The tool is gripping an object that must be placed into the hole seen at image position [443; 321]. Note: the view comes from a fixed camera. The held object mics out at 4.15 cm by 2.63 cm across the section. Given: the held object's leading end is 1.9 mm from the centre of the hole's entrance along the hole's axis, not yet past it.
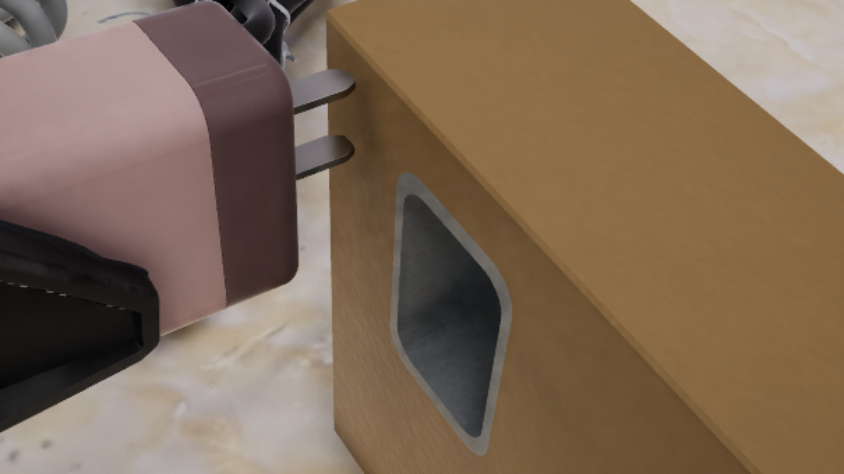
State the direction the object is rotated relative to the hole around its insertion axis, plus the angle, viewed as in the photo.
counterclockwise, 4°
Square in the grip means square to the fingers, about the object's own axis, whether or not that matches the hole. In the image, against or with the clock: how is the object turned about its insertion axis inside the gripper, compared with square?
against the clock
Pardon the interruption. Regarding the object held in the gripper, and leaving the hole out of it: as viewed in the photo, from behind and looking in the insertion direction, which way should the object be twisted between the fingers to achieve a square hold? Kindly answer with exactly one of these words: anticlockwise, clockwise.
clockwise
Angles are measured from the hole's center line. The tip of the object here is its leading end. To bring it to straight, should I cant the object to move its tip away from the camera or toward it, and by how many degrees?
Tip toward the camera, 3°
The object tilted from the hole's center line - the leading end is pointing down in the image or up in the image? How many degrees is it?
Down, 1°
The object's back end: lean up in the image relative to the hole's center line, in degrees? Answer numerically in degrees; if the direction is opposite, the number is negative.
+1
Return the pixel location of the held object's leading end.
(350, 111)
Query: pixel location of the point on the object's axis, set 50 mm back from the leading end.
(45, 219)
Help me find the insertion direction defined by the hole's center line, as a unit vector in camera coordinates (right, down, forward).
[0.85, -0.39, 0.36]
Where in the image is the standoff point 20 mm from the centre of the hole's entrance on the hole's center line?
(338, 372)
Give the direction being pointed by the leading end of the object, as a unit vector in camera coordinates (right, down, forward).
[0.83, -0.37, 0.41]
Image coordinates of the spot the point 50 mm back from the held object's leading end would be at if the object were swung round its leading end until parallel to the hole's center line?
(46, 227)
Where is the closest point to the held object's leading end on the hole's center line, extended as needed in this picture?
(433, 326)
